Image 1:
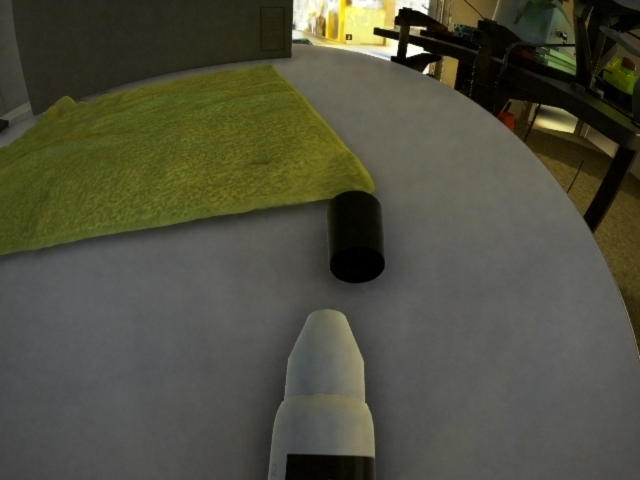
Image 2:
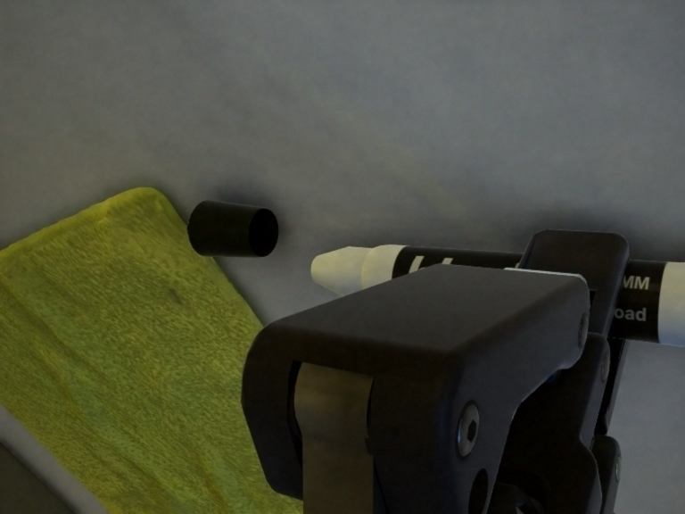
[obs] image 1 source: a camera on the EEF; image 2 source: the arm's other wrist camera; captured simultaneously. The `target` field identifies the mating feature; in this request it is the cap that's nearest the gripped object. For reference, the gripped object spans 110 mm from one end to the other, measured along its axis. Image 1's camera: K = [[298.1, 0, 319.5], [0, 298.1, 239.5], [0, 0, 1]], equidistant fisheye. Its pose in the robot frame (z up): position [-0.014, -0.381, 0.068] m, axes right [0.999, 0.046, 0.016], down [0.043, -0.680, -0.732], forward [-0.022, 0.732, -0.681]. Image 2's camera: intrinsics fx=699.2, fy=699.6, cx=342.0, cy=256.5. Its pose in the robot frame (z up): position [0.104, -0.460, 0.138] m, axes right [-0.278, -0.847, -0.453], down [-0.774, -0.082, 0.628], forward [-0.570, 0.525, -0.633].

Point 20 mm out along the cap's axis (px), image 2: [317, 237]
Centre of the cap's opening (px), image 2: [263, 232]

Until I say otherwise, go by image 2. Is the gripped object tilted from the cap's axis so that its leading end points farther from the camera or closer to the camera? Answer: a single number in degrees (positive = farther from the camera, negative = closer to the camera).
0

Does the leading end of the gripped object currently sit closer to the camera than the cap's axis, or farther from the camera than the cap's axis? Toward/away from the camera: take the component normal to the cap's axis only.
Farther

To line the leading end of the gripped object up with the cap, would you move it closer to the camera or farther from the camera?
Closer
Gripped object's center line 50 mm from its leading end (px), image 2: [482, 285]
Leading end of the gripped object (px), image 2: [318, 269]

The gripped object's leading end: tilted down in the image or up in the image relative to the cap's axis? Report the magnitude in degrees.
Down, 1 degree

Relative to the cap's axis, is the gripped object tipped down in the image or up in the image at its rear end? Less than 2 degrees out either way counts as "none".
none
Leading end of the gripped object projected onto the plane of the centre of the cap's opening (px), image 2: [263, 263]
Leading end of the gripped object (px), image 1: [326, 319]
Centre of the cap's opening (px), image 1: [357, 265]
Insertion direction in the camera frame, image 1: [0.05, -0.68, 0.73]
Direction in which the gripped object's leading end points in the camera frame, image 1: [0.04, -0.68, 0.73]
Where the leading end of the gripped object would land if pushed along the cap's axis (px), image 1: [329, 250]
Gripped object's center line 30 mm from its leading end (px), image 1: [322, 467]
